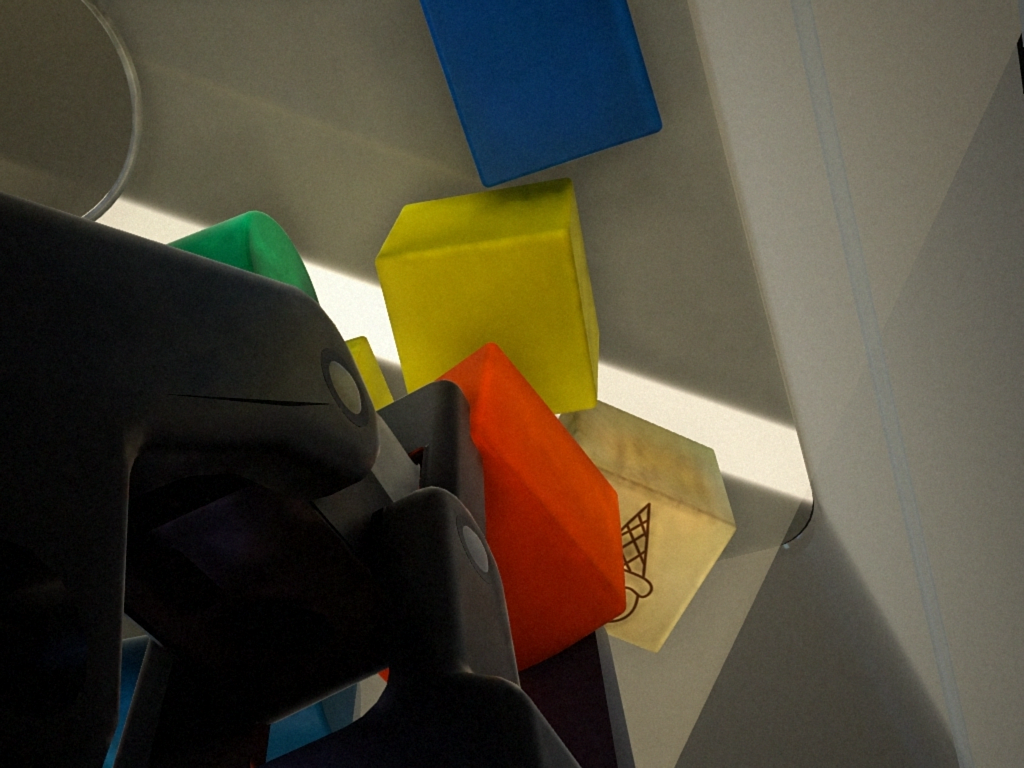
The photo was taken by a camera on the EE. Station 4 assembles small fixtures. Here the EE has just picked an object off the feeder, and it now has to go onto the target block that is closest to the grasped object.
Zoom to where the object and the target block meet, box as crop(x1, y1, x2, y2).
crop(180, 140, 750, 710)
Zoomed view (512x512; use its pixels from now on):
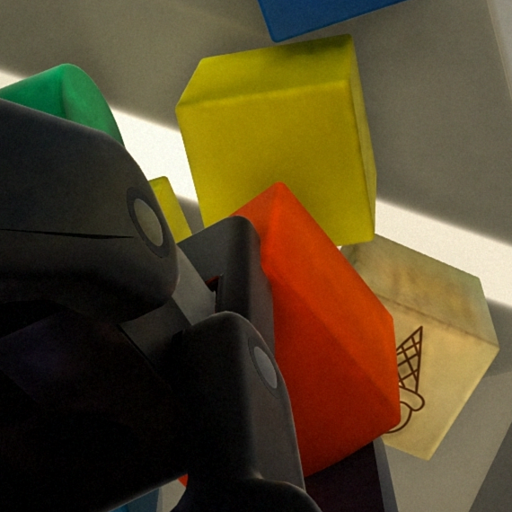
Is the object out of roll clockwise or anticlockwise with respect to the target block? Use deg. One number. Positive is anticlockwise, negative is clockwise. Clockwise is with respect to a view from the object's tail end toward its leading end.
+27.4
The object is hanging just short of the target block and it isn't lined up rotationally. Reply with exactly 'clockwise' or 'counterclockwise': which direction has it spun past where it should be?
counterclockwise
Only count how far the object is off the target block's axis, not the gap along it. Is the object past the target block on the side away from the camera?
Yes
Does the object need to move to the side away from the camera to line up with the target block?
No
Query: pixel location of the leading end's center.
(261, 302)
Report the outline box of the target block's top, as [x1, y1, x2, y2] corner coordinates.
[173, 78, 377, 269]
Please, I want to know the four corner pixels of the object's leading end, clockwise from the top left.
(123, 288), (280, 176), (398, 316), (243, 415)
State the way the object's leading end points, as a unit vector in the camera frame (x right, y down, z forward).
[0.03, -0.41, 0.91]
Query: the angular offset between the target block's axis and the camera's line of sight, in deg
22.5
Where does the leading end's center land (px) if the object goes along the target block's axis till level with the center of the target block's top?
(270, 225)
